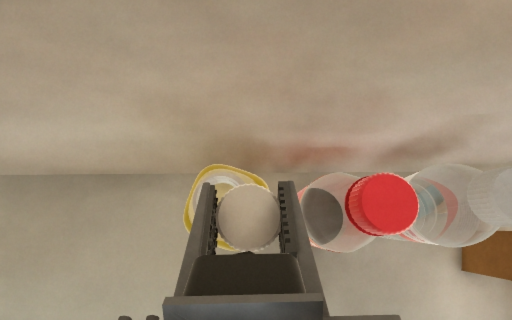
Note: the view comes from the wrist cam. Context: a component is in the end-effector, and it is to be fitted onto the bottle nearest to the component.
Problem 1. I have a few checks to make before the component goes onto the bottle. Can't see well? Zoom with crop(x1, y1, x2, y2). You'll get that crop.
crop(150, 130, 330, 310)
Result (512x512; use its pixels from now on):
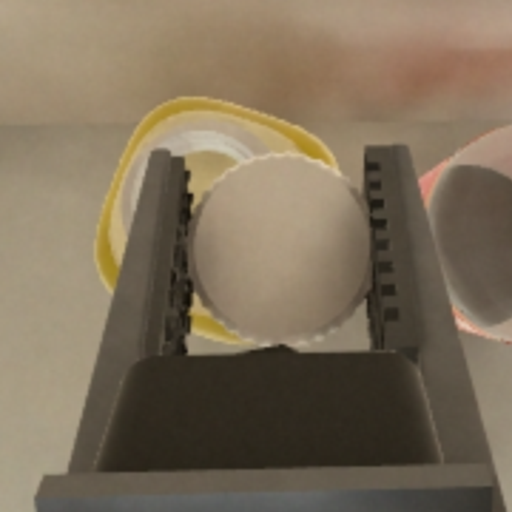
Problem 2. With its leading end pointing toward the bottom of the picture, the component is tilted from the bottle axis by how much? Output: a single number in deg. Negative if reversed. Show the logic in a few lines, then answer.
Leading end at (282, 256)
10 mm back along its center line: (282, 249)
If it were straight, that would be at (282, 254)
The difference has a component of 5.6 px toward the top of the picture
At about 6.36 px/mm, that's 5.6 / 6.36 = 0.9 mm
Its tail end leans asin(0.9 / 10) = 5° that way, so its leading end points toward the bottom of the picture
Final answer: 5
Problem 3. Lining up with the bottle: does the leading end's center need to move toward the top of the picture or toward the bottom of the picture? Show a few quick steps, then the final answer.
Leading end at (282, 256), bottle at (199, 197)
Gap along the axis ≈ 10.6 mm
Pushed straight on, it lands at (282, 257)
Its miss has a component of 60.6 px toward the bottom of the picture
Scale that way ≈ 5.48 px/mm
Offset = 60.6 / 5.48 = 11.1 mm
Final answer: Up
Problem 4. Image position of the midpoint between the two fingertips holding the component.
(281, 199)
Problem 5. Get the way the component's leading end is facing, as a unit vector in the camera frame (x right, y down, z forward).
[-0.01, 0.31, 0.95]
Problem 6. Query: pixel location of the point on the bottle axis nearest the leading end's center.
(193, 191)
